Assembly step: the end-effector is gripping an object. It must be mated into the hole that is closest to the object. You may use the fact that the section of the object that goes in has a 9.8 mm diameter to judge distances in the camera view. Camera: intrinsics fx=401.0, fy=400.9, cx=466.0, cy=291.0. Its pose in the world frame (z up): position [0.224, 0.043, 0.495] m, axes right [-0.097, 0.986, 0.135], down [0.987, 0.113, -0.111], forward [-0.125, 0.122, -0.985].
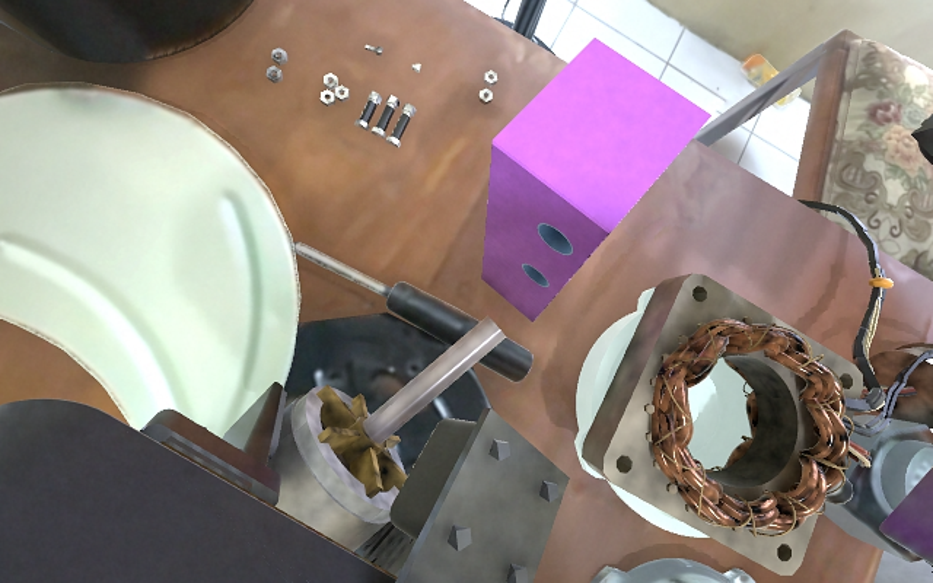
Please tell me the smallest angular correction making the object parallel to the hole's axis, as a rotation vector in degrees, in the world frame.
[-6, -8, 7]
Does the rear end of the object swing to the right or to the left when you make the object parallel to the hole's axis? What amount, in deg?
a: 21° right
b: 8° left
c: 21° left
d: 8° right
d
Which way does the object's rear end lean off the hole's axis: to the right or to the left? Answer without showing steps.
Left
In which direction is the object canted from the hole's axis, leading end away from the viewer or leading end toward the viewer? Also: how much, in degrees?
Toward, 8°
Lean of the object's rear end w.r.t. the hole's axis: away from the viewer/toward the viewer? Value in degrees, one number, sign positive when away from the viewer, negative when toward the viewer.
8
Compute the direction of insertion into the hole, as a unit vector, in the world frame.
[-0.80, 0.60, 0.00]
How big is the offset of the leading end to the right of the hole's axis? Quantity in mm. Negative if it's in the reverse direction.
1.8
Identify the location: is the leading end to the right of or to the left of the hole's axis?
Right
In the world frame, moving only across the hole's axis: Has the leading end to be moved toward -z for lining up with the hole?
Yes
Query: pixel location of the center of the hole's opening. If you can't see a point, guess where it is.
[535, 275]
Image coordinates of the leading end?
[497, 326]
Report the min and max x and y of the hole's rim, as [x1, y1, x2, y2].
[523, 264, 547, 286]
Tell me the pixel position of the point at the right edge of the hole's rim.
[547, 286]
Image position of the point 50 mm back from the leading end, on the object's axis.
[388, 418]
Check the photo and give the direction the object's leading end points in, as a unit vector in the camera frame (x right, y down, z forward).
[0.76, -0.65, 0.01]
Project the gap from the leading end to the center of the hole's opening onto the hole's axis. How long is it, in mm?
24.8 mm
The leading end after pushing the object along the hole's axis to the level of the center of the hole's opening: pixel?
[542, 275]
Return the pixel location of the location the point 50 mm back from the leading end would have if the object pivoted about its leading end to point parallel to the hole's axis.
[398, 438]
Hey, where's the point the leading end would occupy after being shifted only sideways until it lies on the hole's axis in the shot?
[491, 324]
